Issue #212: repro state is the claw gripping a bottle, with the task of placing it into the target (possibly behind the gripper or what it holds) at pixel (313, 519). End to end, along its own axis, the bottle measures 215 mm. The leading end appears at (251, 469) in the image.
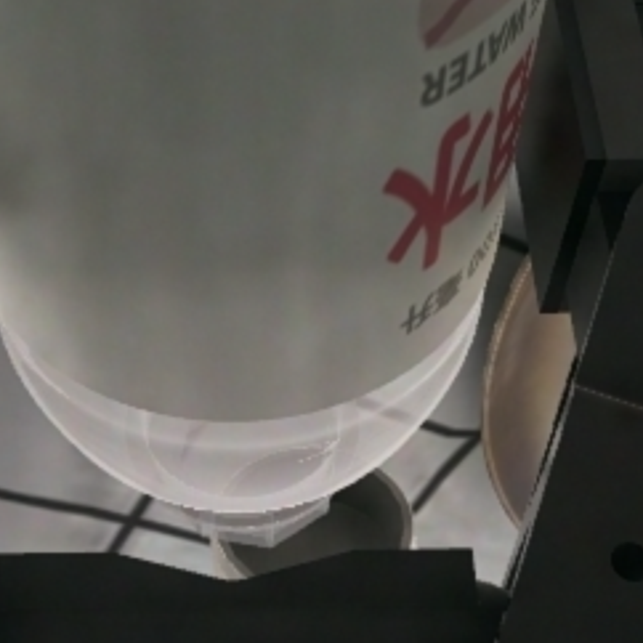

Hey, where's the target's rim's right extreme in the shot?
(404, 522)

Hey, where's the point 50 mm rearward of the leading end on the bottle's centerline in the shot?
(246, 243)

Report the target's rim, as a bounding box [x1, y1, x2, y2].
[225, 454, 403, 592]

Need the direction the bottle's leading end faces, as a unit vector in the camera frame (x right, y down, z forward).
[0.03, 0.63, 0.78]

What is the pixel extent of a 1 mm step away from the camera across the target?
5.4

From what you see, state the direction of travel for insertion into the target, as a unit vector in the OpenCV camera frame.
[0.02, 0.78, 0.62]

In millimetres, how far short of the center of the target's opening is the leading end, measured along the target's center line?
11.1 mm

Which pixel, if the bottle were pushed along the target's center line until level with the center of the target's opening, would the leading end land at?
(251, 522)

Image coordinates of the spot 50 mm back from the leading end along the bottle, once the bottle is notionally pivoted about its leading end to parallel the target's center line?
(249, 176)

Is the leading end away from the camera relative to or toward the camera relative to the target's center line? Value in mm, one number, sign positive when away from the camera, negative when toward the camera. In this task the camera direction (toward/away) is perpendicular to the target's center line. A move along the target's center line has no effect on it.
-0.7

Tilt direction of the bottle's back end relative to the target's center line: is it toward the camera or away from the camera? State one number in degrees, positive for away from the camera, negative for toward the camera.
-13

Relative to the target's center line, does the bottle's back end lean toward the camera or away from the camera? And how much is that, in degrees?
Toward, 13°

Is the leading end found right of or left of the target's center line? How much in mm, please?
Left, 8.9 mm
